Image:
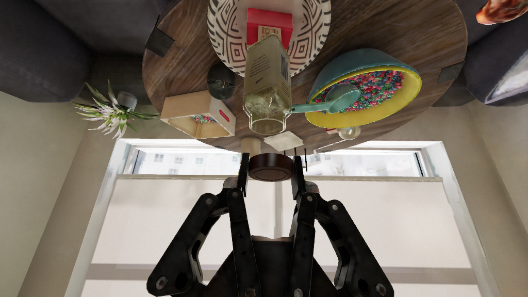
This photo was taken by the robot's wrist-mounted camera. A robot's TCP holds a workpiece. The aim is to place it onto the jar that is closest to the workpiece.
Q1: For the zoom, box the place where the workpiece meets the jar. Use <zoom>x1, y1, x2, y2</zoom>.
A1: <zoom>220, 100, 320, 200</zoom>
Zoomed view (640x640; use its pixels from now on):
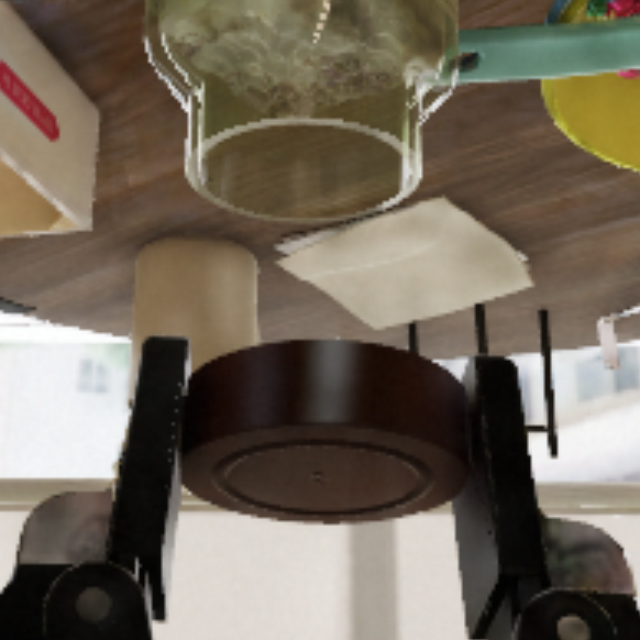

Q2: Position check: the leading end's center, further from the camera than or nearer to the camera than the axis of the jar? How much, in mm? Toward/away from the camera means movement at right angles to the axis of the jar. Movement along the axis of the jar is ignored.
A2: Further, 4.0 mm

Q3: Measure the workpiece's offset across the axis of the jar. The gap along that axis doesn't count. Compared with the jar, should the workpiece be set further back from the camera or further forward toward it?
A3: Further forward
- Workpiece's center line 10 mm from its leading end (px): [322, 465]

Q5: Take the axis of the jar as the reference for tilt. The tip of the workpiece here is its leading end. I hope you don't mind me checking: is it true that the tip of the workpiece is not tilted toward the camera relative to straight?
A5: Yes

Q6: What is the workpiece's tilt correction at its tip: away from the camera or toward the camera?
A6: The tip needs 10.5° toward the camera.
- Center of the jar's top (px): [303, 176]
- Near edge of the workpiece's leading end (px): [325, 337]

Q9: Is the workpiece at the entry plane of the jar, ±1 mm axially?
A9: No
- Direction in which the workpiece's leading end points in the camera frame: [0.03, -0.87, 0.48]
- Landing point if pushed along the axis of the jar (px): [323, 186]
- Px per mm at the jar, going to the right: 6.1
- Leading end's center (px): [323, 404]

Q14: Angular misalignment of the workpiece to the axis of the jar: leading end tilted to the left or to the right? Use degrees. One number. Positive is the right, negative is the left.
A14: 0.7
